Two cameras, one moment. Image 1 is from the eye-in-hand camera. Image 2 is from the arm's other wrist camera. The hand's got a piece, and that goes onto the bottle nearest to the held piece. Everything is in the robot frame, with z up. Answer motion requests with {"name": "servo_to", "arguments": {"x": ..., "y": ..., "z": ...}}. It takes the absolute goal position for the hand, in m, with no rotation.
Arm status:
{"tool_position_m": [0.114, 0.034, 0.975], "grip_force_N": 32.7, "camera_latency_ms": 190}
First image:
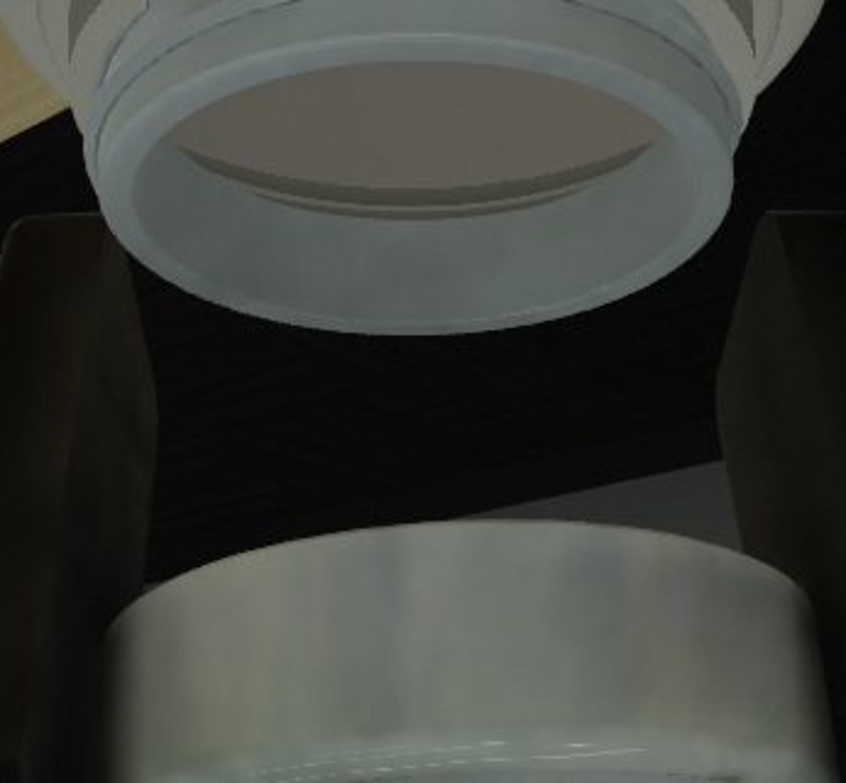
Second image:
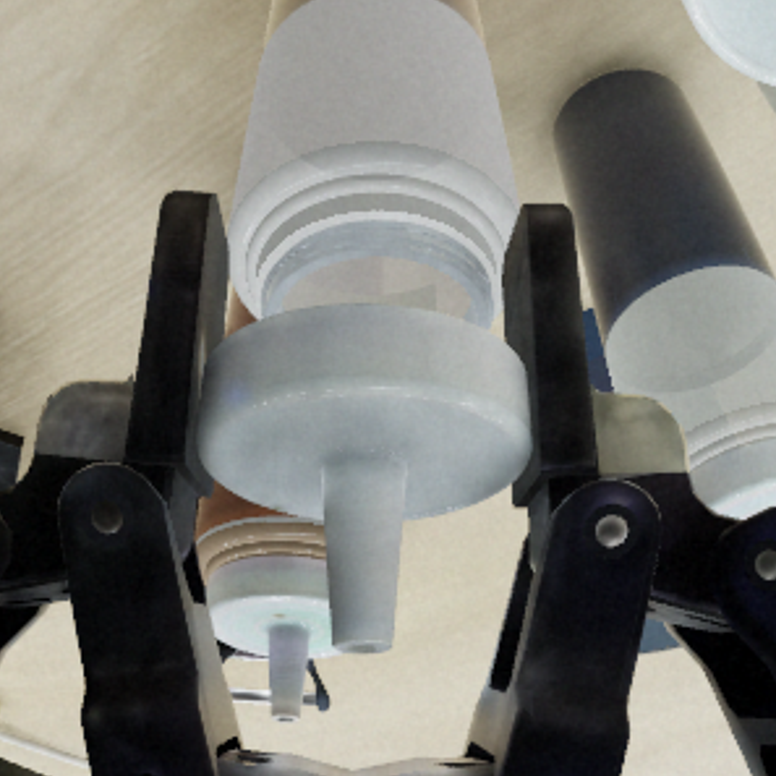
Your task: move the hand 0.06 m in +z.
{"name": "servo_to", "arguments": {"x": 0.114, "y": 0.034, "z": 1.035}}
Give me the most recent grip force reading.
32.7 N
